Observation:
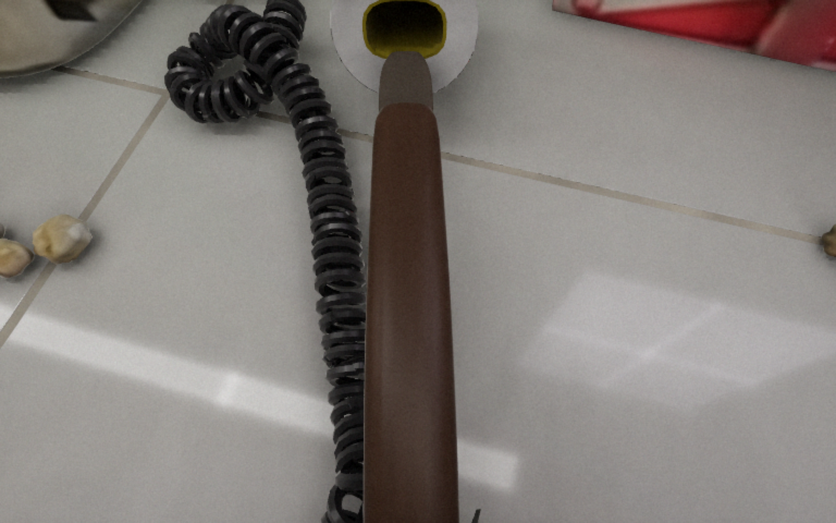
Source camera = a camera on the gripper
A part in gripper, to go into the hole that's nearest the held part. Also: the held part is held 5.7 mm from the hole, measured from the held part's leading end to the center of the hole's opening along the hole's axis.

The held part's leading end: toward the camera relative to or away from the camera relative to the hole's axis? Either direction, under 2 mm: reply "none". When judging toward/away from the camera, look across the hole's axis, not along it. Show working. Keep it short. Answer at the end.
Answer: Leading end at (405, 52), hole at (404, 30)
Gap along the axis ≈ 5.7 mm
Pushed straight in, it lands at (405, 44)
Its miss has a component of 13.9 px away from the camera
Scale that way ≈ 3.43 px/mm
Offset = 13.9 / 3.43 = 4.1 mm
So: Away

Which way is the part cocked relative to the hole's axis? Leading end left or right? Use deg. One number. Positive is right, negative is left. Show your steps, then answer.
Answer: Leading end at (405, 52)
50 mm back along its center line: (407, 197)
If it were straight, that would be at (401, 148)
The difference has a component of 7.8 px right
At about 4.24 px/mm, that's 7.8 / 4.24 = 1.8 mm
Its back end leans asin(1.8 / 50) = 2° that way, so its leading end points left
So: -2

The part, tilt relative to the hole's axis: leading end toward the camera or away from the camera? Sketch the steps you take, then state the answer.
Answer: Leading end at (405, 52)
50 mm back along its center line: (407, 197)
If it were straight, that would be at (401, 148)
The difference has a component of 55.7 px away from the camera
At about 3.48 px/mm, that's 55.7 / 3.48 = 16.0 mm
Its back end leans asin(16.0 / 50) = 19° that way, so its leading end points toward the camera
So: Toward
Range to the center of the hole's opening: 16.2 cm
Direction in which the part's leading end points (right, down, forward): [-0.02, -0.90, 0.43]
